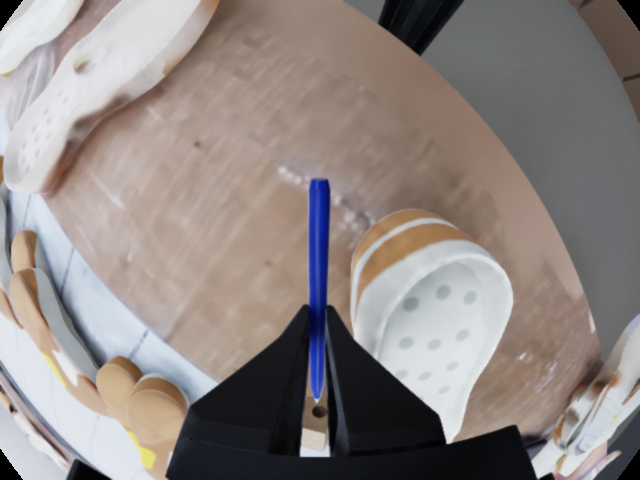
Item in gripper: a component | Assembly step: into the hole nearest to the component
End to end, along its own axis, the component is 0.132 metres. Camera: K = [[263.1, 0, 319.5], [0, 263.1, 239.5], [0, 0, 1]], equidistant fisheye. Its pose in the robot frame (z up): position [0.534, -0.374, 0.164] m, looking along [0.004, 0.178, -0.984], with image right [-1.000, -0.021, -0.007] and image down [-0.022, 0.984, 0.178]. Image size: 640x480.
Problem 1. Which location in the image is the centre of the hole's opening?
[319, 411]

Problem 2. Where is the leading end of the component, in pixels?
[316, 402]

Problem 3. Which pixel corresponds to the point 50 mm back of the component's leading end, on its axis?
[317, 350]

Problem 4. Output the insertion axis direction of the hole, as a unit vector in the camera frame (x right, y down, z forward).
[-0.02, 0.91, 0.41]

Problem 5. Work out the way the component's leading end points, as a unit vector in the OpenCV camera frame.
[-0.01, 0.92, 0.39]

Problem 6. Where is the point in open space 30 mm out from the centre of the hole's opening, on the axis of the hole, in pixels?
[320, 388]

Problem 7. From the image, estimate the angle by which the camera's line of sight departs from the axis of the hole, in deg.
29°

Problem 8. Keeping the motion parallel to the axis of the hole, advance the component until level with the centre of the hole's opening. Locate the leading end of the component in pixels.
[316, 413]

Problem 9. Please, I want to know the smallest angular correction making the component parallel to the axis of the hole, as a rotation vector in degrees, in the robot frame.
[-1, 0, 0]

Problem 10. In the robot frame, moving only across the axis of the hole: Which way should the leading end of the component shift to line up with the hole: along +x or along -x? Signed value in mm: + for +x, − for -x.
-1.8

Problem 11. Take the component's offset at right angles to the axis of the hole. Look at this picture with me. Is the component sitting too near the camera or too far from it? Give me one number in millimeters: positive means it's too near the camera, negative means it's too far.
+1.6 mm

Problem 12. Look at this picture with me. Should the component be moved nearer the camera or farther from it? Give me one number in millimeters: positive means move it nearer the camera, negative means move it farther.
-1.6 mm

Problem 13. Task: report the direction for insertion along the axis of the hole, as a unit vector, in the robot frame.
[0.00, 0.97, -0.24]
